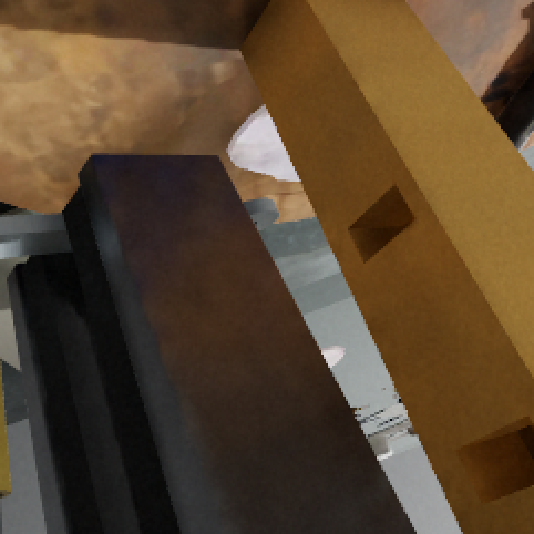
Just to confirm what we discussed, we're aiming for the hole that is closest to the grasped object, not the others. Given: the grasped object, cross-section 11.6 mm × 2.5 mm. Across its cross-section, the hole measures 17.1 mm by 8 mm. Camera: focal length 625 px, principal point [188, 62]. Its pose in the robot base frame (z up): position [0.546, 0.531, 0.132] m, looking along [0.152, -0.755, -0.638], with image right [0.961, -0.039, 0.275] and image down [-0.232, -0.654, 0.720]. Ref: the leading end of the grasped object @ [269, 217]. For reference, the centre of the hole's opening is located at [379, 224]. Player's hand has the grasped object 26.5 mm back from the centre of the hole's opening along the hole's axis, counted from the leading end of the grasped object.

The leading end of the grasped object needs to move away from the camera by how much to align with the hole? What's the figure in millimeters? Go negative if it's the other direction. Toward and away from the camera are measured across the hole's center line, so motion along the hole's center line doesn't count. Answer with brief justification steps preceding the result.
Leading end at [269, 217], hole at [379, 224]
Gap along the axis ≈ 26.5 mm
Pushed straight in, it lands at [375, 213]
Its miss has a component of 2.2 px further from the camera
Scale that way ≈ 3.64 px/mm
Offset = 2.2 / 3.64 = 0.6 mm
Answer: -0.6

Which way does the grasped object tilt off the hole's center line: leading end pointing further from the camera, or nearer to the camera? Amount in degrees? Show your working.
If it were straight, the grasped object would be seen about 54° from end-on
It's seen about 45° from end-on
Its tail end leans 54 - 45 = 9° nearer to the camera, so its leading end points further from the camera
Answer: Further, 9 degrees

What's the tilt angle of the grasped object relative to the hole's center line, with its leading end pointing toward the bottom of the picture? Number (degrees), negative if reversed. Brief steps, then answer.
Leading end at [269, 217]
30 mm back along its center line: [130, 228]
If it were straight, that would be at [116, 223]
The difference has a component of 5.2 px toward the bottom of the picture
At about 6.58 px/mm, that's 5.2 / 6.58 = 0.8 mm
Its tail end leans asin(0.8 / 30) = 2° that way, so its leading end points toward the top of the picture
Answer: -2

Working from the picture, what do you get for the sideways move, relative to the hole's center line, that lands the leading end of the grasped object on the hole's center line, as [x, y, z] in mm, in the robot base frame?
[-0.2, -0.5, 2.2]

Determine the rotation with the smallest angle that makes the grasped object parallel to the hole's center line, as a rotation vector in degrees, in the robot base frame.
[-3, -5, 7]

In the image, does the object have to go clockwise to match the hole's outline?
No.

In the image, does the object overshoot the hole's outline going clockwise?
Yes.

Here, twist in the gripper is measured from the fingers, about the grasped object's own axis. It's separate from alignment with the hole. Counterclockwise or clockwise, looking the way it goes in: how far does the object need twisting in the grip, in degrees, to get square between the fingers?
counterclockwise, 6 degrees

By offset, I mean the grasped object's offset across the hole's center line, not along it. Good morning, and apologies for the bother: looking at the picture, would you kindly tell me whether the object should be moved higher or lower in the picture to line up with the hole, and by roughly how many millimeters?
Lower, by 2.2 mm

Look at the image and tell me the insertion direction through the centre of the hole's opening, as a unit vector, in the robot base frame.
[0.89, -0.45, 0.00]

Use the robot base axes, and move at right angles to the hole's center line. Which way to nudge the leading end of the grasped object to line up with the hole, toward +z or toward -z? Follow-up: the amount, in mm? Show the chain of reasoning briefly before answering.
Move toward the bottom of the picture ≈ 2.2 mm, along [-0.22, -0.44, 0.87]
Move further from the camera ≈ -0.6 mm, along [-0.39, -0.78, -0.49]
z: 2.2 × 0.87 + -0.6 × -0.49 = 2.2 mm
Answer: +z, 2.2 mm
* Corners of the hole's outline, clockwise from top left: [347, 229], [395, 183], [415, 219], [364, 263]
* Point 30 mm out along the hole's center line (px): [256, 230]
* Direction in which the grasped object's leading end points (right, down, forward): [0.79, 0.10, 0.60]
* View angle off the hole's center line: 45 degrees
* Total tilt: 9 degrees
